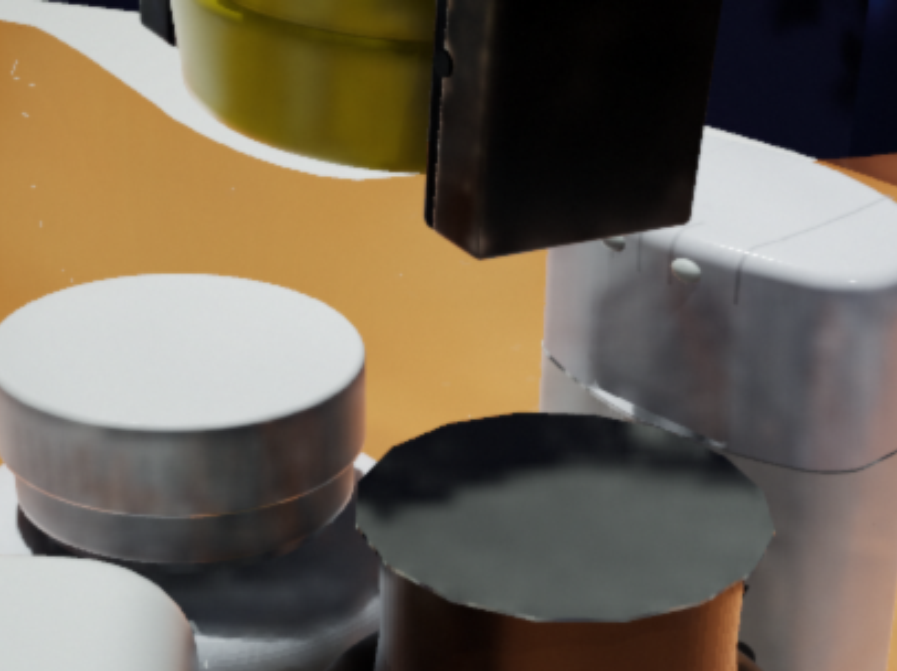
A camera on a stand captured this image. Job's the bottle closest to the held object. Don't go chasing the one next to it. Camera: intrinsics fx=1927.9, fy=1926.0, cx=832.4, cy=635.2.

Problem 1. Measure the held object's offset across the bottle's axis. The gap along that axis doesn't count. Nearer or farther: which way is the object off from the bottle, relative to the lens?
Farther
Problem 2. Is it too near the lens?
No
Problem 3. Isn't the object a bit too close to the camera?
No
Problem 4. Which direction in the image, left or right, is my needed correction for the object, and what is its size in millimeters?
Right, 12.9 mm
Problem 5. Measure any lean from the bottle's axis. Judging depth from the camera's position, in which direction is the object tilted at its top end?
Toward the camera's position
